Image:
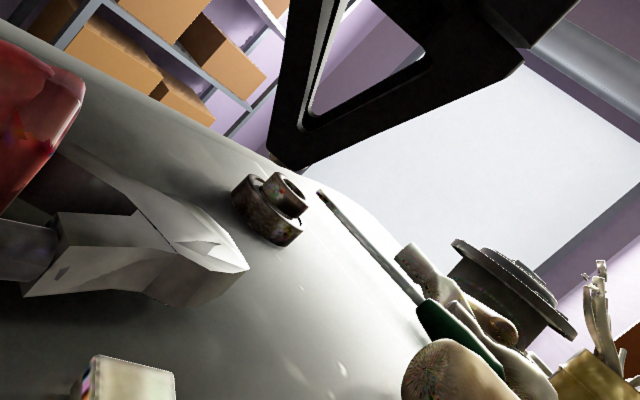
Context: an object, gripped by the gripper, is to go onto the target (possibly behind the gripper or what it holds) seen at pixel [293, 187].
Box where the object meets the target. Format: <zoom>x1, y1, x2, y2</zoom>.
<zoom>230, 90, 340, 200</zoom>
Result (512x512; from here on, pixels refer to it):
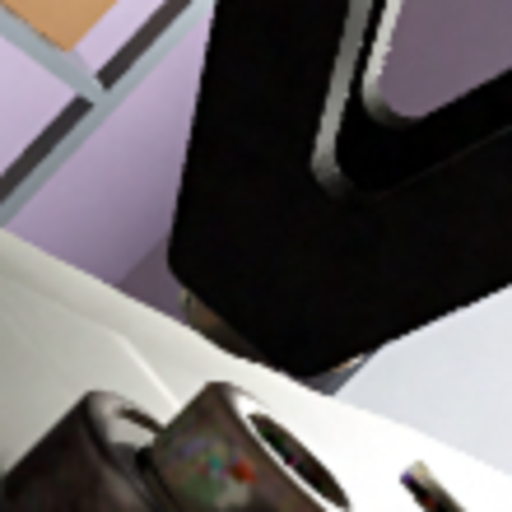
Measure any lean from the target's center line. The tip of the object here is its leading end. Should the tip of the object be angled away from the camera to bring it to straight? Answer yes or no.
no
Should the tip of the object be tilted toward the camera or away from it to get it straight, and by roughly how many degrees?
Toward the camera, 17°
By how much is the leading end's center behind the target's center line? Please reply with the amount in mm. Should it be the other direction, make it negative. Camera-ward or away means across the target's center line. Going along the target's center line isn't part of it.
2.9
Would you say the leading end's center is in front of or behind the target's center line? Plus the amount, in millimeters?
Behind, 2.9 mm
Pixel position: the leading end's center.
(268, 333)
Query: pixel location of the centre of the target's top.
(296, 455)
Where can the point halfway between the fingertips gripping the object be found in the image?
(255, 285)
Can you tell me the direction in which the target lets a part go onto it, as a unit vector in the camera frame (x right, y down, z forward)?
[-0.71, 0.69, 0.15]
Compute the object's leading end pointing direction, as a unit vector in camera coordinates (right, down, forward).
[-0.31, 0.84, 0.43]
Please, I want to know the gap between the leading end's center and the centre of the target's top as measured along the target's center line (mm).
5.2 mm
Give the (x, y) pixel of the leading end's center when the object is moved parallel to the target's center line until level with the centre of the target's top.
(225, 376)
